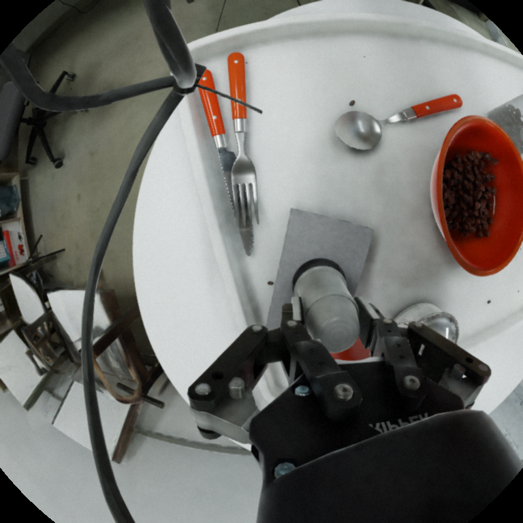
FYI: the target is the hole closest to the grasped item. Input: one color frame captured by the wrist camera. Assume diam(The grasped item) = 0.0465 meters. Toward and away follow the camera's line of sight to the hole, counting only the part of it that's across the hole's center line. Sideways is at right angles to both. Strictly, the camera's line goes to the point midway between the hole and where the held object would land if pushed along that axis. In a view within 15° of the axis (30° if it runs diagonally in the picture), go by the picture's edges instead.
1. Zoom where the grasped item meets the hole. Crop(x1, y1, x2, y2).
crop(260, 210, 400, 350)
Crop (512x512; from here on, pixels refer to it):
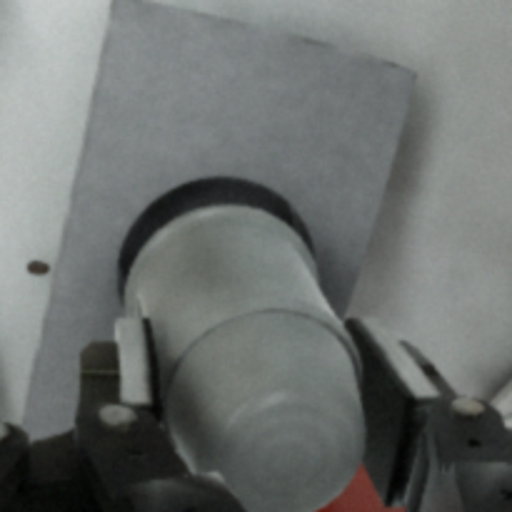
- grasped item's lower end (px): [221, 297]
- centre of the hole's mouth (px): [217, 274]
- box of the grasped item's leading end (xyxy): [124, 203, 316, 383]
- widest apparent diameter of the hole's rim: 201 px
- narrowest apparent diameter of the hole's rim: 184 px
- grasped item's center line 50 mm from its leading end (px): [262, 399]
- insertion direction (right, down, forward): [0.11, -0.27, 0.96]
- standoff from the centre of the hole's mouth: 3.2 mm
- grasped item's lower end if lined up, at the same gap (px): [219, 279]
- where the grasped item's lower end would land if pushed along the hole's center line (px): [220, 292]
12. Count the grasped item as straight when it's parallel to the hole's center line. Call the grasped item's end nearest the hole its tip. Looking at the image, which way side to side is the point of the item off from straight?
Left
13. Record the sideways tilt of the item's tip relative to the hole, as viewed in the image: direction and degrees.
Left, 2°
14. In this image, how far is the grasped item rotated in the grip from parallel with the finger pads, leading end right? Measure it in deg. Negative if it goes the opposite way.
0
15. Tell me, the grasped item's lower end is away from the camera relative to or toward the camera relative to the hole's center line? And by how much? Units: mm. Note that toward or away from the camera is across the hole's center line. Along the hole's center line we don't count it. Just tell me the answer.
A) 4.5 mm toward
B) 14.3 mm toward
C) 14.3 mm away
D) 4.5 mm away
D
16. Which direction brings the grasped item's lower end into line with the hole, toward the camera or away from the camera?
toward
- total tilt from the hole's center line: 2°
